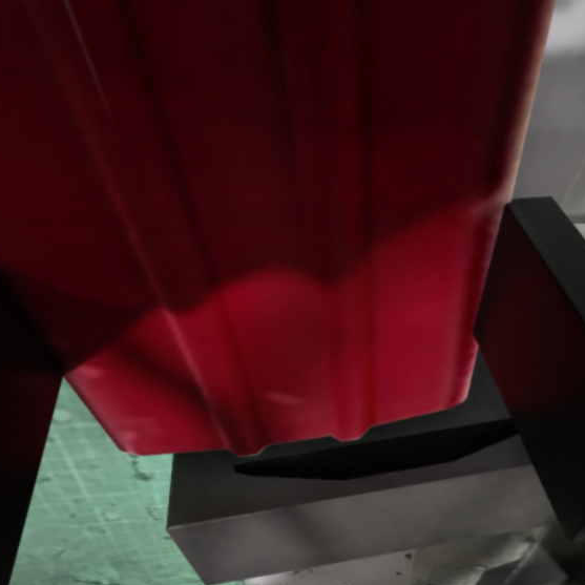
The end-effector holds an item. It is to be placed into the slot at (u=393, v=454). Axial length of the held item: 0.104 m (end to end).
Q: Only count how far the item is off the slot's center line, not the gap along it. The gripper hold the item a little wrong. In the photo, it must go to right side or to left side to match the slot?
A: Right side
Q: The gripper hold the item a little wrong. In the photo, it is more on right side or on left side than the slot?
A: Left side
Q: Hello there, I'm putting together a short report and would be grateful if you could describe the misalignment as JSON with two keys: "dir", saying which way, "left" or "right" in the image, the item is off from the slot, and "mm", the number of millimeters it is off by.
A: {"dir": "left", "mm": 17}
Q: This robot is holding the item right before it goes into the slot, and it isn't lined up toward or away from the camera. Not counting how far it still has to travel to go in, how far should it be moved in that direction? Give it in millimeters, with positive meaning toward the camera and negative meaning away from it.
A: -2 mm
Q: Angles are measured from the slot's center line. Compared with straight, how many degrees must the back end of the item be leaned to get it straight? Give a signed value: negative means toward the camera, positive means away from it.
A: +6°
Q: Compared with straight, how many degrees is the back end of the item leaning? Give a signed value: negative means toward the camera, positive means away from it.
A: -6°
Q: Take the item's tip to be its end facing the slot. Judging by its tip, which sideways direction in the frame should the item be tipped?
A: Right
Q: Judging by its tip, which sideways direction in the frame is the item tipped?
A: Left
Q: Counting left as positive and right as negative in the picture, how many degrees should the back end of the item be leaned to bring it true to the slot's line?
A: 2°
